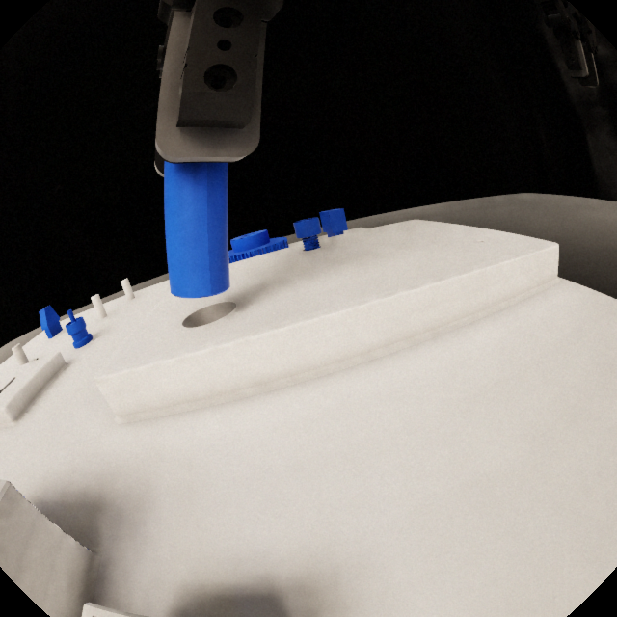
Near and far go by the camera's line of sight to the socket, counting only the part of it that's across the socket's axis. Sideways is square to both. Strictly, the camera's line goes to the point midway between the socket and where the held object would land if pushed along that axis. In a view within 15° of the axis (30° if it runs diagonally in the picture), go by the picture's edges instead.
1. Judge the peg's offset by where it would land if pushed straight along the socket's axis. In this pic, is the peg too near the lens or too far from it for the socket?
Too near

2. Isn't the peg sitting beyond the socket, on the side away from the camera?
No

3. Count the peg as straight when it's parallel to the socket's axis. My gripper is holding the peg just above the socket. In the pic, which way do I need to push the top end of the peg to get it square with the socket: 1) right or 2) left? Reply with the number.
2

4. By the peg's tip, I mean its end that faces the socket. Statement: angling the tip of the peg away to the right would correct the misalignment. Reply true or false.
true

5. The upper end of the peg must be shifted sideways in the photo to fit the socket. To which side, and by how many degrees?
Left, 13.5°
